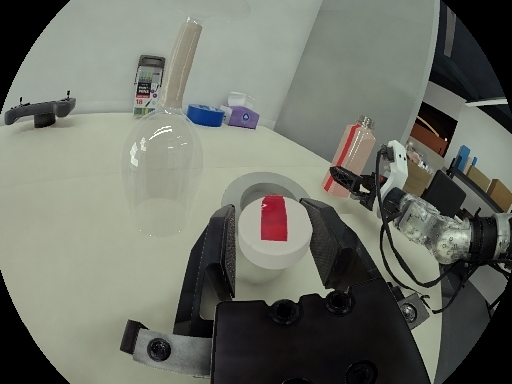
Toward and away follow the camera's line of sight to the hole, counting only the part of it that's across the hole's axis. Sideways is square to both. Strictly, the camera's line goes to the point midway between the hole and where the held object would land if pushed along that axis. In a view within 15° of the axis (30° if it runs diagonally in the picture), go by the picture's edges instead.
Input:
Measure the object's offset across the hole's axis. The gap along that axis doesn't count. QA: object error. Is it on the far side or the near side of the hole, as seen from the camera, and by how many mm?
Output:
Near side, 26 mm

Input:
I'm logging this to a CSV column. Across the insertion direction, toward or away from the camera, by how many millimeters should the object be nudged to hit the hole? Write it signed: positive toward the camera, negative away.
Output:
-26

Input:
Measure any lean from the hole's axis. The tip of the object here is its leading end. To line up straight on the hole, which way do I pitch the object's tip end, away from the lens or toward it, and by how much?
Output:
Away from the lens, 2.4°

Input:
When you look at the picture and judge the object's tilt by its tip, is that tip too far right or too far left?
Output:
The tip is too far right.

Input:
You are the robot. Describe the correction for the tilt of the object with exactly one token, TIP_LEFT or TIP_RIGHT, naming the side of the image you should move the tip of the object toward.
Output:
TIP_LEFT

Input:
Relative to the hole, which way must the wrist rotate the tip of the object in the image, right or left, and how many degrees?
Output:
Left, 10.9 degrees

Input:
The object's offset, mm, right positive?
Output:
10 mm

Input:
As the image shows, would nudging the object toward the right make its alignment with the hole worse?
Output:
Yes

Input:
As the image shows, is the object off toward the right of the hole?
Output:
Yes
